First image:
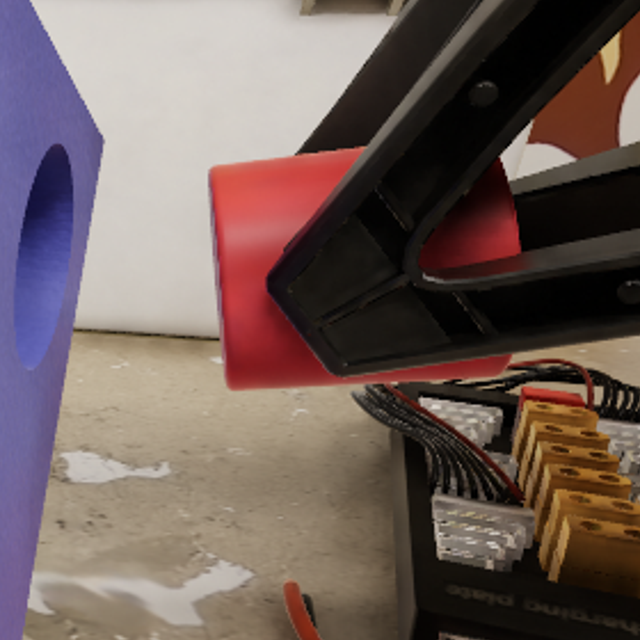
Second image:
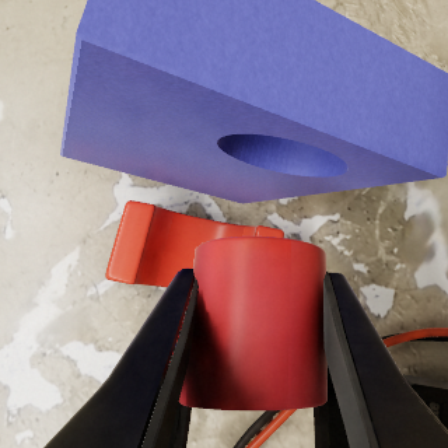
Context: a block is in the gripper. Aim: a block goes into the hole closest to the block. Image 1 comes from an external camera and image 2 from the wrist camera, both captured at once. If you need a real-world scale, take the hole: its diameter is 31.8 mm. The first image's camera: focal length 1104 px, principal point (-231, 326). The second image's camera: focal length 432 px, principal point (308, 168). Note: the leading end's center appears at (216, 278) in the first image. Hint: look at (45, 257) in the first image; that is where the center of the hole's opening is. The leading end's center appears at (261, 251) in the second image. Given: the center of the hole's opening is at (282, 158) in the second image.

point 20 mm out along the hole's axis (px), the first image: (197, 274)
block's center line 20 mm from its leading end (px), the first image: (390, 263)
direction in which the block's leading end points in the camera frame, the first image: [-0.93, 0.08, 0.36]
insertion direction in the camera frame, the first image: [-0.89, -0.13, 0.44]
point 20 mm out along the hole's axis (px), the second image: (265, 240)
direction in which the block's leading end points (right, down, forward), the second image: [0.01, -0.92, 0.39]
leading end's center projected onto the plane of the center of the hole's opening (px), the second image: (281, 158)
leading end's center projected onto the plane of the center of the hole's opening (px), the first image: (45, 260)
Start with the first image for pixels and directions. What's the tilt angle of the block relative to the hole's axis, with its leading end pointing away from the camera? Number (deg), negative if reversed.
-6.0
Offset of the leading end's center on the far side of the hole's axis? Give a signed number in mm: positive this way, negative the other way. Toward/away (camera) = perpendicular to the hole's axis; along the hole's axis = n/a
0
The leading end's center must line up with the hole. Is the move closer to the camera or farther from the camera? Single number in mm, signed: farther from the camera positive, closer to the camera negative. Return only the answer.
0
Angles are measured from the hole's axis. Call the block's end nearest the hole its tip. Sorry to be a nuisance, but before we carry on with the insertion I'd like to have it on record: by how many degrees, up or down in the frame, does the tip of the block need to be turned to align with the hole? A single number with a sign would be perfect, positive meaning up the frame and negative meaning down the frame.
+11.9°
